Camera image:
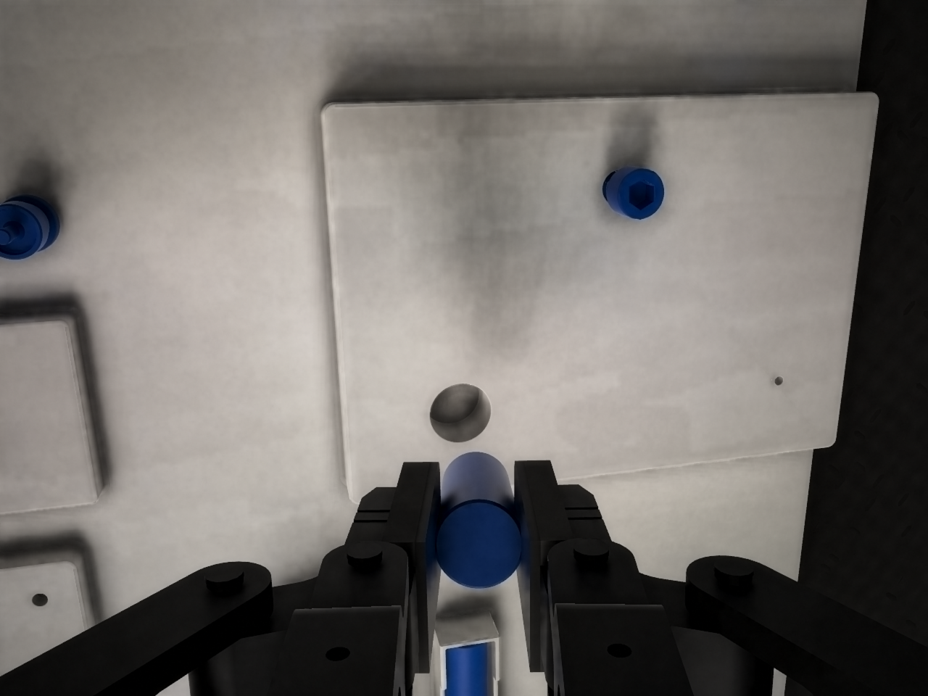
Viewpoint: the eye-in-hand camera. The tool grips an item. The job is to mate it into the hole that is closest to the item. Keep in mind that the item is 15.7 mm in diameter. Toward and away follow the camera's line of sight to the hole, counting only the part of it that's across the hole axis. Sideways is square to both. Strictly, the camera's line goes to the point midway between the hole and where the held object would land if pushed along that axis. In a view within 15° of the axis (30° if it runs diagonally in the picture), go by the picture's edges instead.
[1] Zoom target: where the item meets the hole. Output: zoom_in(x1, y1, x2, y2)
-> zoom_in(330, 326, 700, 696)
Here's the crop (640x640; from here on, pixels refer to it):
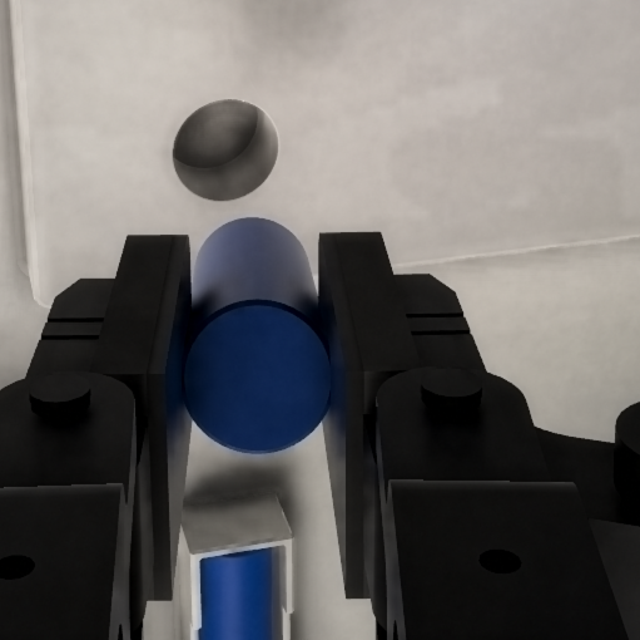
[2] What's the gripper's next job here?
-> Swing the item's back end 5° right and 19° farther from the camera, pivoting on its leading end. Move the item 5 mm right and 2 mm closer to the camera. Then push it straight in.
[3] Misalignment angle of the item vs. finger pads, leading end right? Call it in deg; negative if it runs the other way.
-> -1
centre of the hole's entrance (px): (226, 150)
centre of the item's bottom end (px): (252, 274)
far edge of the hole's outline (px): (249, 193)
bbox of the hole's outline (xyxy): [173, 99, 277, 200]
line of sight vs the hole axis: 25°
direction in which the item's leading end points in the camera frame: [0.00, -0.04, 1.00]
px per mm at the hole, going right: 6.4
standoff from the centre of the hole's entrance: 34 mm
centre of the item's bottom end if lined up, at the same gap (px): (280, 241)
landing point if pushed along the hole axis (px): (202, 179)
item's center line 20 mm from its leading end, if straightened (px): (290, 347)
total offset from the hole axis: 6 mm
